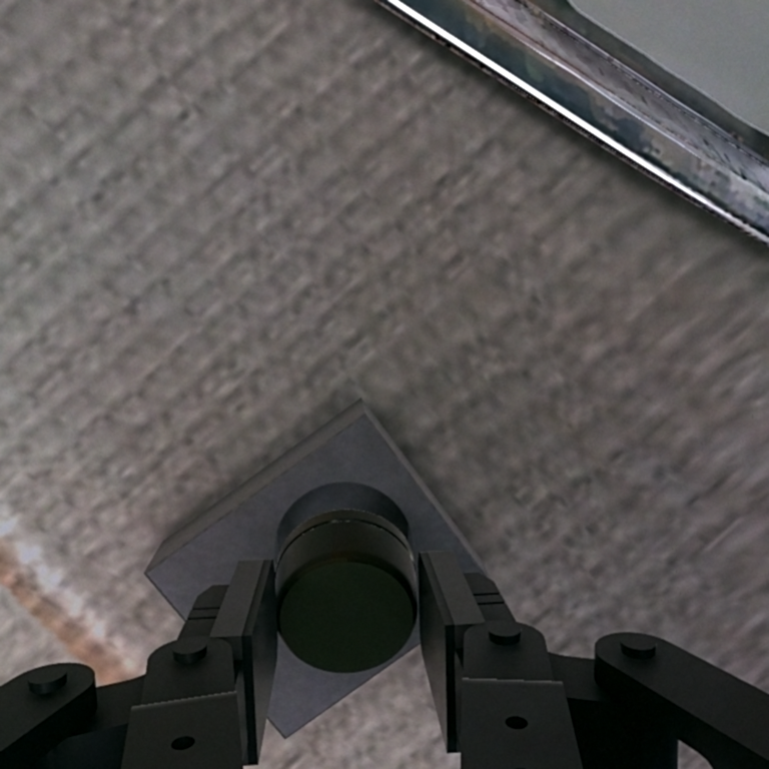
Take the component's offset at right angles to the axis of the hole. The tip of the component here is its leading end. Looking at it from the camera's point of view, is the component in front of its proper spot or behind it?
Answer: front
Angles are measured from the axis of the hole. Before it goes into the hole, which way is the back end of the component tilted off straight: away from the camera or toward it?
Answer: The back end is tilted 11° away from the camera.
